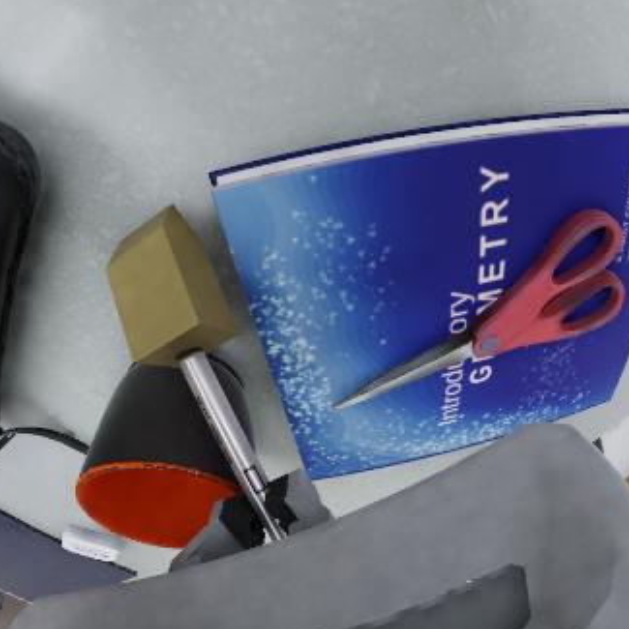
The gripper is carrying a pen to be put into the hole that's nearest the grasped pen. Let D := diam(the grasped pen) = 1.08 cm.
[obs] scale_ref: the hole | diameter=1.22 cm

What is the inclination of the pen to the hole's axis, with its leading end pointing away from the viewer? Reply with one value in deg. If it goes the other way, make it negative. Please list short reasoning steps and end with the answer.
If it were straight, the pen would be seen about 72° from end-on
It's seen about 82° from end-on
Its back end leans 82 - 72 = 10° away from the viewer, so its leading end points toward the viewer
=> -10
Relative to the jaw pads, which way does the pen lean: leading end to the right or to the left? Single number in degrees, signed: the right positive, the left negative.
-1
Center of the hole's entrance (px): (188, 353)
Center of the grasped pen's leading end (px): (190, 356)
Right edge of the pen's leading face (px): (202, 350)
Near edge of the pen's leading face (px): (190, 354)
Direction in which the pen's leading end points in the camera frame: [-0.45, -0.87, 0.18]
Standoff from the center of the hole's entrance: 2.8 mm
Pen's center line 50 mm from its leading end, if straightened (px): (239, 475)
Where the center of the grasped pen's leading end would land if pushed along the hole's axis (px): (188, 350)
